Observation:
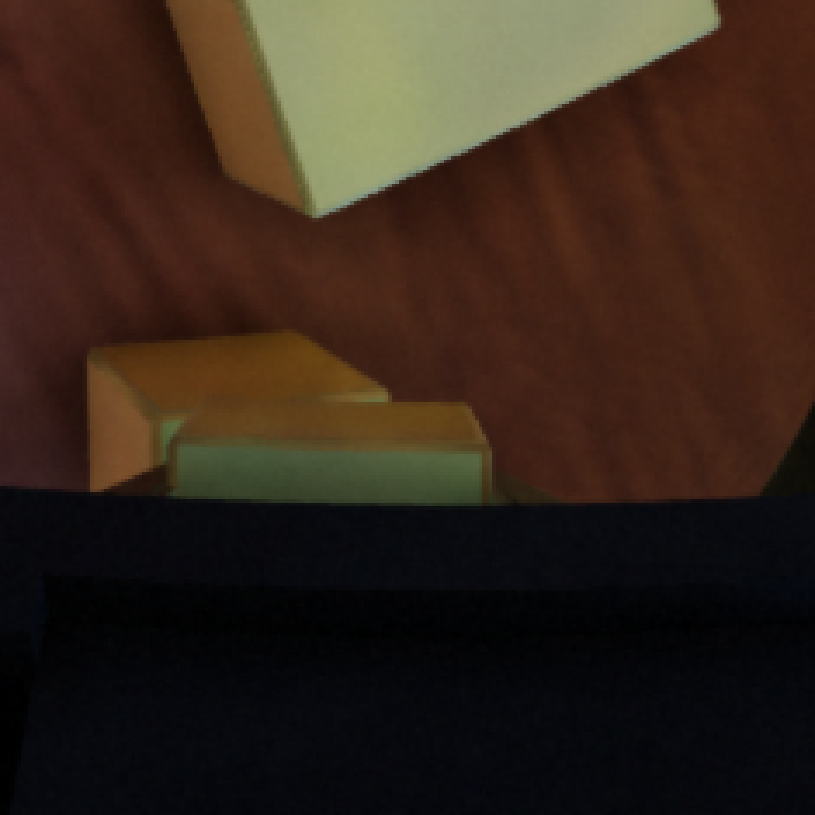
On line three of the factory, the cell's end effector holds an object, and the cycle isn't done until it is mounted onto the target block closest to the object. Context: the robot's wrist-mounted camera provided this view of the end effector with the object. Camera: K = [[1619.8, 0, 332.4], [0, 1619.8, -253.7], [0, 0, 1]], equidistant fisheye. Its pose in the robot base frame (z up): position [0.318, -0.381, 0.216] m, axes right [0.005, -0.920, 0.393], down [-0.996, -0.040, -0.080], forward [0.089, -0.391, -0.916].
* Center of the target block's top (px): (276, 517)
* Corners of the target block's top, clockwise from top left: (151, 413), (394, 386), (390, 608), (156, 646)
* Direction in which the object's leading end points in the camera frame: [0.00, 0.26, 0.97]
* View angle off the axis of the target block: 30°
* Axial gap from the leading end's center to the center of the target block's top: 16 mm
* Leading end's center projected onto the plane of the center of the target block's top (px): (277, 485)
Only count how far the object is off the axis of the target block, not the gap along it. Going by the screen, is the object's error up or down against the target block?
The error is up on the screen.
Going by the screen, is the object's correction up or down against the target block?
The correction is down on the screen.
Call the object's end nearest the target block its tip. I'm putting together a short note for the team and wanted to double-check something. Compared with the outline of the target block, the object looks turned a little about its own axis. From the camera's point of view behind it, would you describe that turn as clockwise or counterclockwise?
Clockwise
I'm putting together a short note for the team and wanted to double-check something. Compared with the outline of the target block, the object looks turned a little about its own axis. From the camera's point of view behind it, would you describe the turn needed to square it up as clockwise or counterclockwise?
Counterclockwise
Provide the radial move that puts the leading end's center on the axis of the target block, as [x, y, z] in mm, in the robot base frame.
[-4.1, 0.2, 0.0]
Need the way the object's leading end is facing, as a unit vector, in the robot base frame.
[-0.17, -0.39, -0.90]
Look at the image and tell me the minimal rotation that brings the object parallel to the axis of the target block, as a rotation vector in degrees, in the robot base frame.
[23, -10, 0]
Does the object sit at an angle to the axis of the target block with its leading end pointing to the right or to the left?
Right
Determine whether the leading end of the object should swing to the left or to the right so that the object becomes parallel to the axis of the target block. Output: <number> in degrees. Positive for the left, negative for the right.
23
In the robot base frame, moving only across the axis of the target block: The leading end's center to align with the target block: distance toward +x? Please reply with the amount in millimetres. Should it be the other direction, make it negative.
-4
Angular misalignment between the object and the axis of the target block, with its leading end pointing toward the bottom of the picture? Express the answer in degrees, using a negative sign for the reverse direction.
10
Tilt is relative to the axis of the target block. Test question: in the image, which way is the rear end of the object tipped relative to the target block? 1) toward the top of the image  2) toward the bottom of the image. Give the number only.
1
